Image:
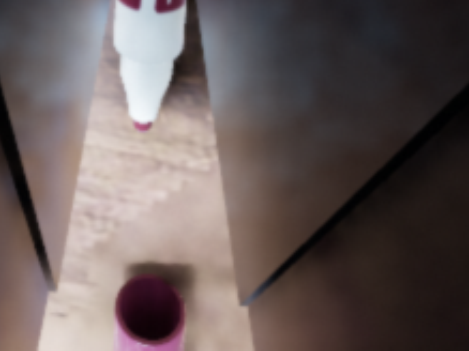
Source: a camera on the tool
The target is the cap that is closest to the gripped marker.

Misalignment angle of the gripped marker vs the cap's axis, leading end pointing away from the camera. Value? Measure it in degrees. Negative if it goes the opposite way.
12.3
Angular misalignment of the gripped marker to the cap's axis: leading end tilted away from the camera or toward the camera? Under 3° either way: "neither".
away
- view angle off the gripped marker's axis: 48.0°
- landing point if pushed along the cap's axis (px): (133, 278)
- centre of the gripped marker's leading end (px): (142, 129)
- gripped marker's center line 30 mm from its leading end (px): (149, 20)
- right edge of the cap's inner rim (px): (180, 310)
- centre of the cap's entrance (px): (150, 307)
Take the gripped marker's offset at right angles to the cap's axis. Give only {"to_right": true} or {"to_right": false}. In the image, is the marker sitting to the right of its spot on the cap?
{"to_right": false}
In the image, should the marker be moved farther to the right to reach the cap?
Yes
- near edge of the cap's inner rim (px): (149, 340)
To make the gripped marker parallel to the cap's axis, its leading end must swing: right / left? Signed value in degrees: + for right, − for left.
0.9
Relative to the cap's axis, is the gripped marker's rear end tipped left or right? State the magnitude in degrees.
right, 0.9°
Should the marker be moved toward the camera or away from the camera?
toward the camera
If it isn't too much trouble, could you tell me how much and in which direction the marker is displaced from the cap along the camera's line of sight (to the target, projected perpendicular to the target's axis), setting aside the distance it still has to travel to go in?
6.4 mm away from the camera
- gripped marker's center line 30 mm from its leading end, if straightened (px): (148, 9)
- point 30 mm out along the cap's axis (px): (157, 171)
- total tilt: 12.3°
